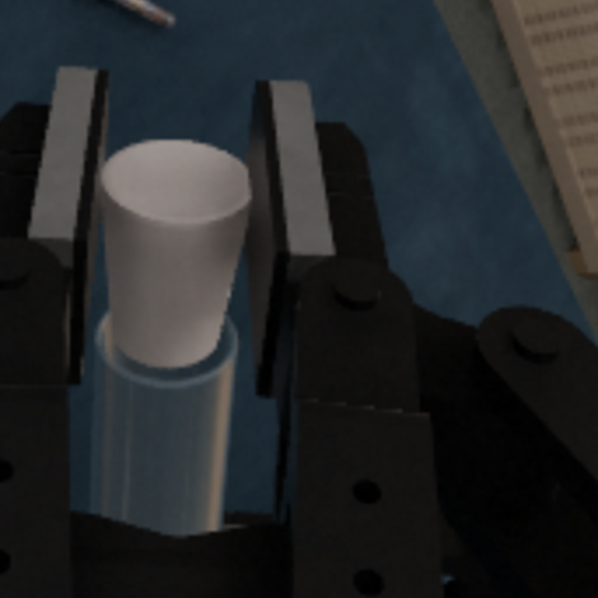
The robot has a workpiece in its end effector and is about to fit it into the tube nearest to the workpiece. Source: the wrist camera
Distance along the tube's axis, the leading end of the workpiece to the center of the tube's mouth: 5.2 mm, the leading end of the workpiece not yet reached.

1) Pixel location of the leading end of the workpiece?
(164, 335)

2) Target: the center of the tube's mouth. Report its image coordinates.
(166, 334)

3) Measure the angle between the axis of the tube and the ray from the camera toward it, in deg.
51 deg

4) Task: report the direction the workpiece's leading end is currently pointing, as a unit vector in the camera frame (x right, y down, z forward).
[-0.07, 0.91, 0.41]

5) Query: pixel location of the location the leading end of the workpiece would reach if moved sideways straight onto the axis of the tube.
(168, 306)

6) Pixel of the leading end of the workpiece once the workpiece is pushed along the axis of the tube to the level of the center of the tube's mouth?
(163, 364)

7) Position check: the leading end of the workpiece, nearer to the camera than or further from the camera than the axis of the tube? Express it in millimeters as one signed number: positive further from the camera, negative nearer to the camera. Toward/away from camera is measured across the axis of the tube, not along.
-6.6

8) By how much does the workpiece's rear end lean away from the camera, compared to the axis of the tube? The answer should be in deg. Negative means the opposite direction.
+1

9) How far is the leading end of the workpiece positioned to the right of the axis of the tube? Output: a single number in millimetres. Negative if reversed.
-0.3

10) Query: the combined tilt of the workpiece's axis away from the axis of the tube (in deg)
2 deg
